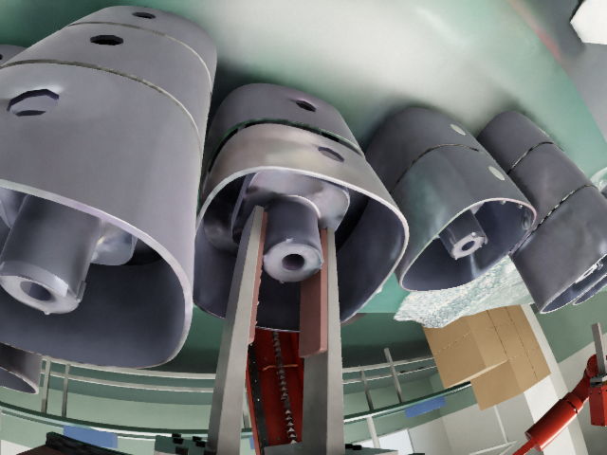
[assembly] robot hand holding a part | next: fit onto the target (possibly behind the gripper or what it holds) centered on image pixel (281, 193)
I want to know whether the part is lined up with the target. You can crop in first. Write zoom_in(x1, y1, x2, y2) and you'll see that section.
zoom_in(130, 20, 460, 350)
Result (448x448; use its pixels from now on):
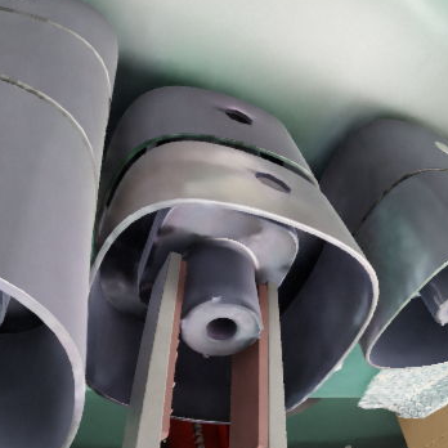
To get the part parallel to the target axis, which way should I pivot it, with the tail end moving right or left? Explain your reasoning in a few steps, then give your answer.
Leading end at (212,256)
30 mm back along its center line: (219,311)
If it were straight, that would be at (225,323)
The difference has a component of 4.1 px left
At about 3.23 px/mm, that's 4.1 / 3.23 = 1.3 mm
Its tail end leans asin(1.3 / 30) = 2° that way, so its leading end points right
Answer: Right
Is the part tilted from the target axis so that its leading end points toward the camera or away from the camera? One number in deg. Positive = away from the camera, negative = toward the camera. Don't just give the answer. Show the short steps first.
If it were straight, the part would be seen about 46° from end-on
It's seen about 34° from end-on
Its tail end leans 46 - 34 = 12° toward the camera, so its leading end points away from the camera
Answer: 12
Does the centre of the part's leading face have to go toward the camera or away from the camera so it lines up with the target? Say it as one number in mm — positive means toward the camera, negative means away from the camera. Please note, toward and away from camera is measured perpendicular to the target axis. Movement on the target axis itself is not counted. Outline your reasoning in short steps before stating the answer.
Leading end at (212,256), target at (205,236)
Gap along the axis ≈ 10.1 mm
Pushed straight on, it lands at (208,237)
Its miss has a component of 1.6 px away from the camera
Scale that way ≈ 1.93 px/mm
Offset = 1.6 / 1.93 = 0.8 mm
Answer: 0.8
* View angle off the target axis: 43°
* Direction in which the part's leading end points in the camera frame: [-0.11, -0.61, 0.78]
